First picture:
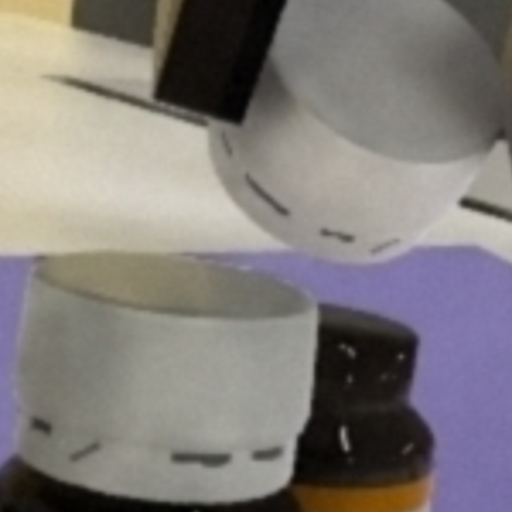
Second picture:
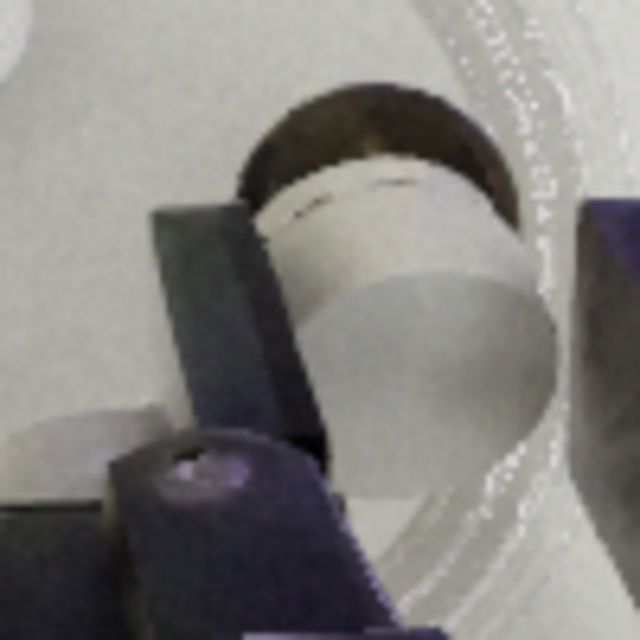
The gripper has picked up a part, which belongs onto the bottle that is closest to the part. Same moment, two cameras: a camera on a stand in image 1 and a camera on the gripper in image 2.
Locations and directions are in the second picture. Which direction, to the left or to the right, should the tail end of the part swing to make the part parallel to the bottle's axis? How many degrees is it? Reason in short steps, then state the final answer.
Leading end at [364, 269]
10 mm back along its center line: [399, 358]
If it were straight, that would be at [368, 269]
The difference has a component of 31.0 px to the right
At about 14.55 px/mm, that's 31.0 / 14.55 = 2.1 mm
Its tail end leans asin(2.1 / 10) = 12° that way, so its leading end points to the left
=> left, 12°
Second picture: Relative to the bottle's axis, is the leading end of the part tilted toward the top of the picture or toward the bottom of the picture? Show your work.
Leading end at [364, 269]
10 mm back along its center line: [399, 358]
If it were straight, that would be at [368, 269]
The difference has a component of 89.3 px toward the bottom of the picture
At about 14.4 px/mm, that's 89.3 / 14.4 = 6.2 mm
Its tail end leans asin(6.2 / 10) = 38° that way, so its leading end points toward the top of the picture
=> up
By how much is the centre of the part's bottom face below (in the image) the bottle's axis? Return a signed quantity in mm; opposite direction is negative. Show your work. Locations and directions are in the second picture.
Leading end at [364, 269], bottle at [380, 222]
Gap along the axis ≈ 14.4 mm
Pushed straight on, it lands at [359, 270]
Its miss has a component of 47.9 px toward the bottom of the picture
Scale that way ≈ 12.61 px/mm
Offset = 47.9 / 12.61 = 3.8 mm
=> +3.8
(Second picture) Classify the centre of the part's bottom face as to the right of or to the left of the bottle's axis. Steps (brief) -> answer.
Leading end at [364, 269], bottle at [380, 222]
Gap along the axis ≈ 14.4 mm
Pushed straight on, it lands at [359, 270]
Its miss has a component of 21.5 px to the left
Scale that way ≈ 12.76 px/mm
Offset = 21.5 / 12.76 = 1.7 mm
=> left
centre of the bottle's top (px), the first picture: [314, 323]
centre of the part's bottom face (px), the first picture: [322, 165]
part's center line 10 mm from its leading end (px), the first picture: [370, 87]
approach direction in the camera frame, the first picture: [-0.12, 0.98, 0.18]
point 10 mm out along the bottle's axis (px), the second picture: [385, 219]
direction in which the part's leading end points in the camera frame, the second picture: [-0.11, -0.56, 0.82]
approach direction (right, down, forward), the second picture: [0.14, 0.08, 0.99]
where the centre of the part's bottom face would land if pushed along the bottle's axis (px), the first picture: [300, 331]
